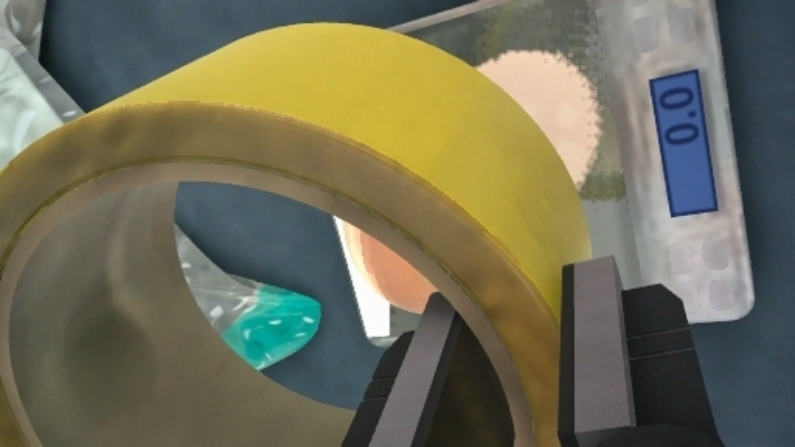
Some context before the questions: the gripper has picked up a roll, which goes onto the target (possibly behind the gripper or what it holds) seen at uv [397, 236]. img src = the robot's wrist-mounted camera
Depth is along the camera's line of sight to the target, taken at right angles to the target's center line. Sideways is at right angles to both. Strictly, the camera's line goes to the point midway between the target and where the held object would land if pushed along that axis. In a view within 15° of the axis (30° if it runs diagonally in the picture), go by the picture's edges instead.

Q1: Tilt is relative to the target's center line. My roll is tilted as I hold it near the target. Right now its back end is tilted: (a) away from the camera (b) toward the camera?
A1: b
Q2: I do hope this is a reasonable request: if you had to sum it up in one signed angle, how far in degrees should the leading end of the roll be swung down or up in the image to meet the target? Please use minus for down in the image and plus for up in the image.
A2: -11°
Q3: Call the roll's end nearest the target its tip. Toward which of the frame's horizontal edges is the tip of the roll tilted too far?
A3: Toward the top edge
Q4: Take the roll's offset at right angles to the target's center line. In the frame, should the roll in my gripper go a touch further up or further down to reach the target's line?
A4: down
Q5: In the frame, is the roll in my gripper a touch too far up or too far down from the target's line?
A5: up
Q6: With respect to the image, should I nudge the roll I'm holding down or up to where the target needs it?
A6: down
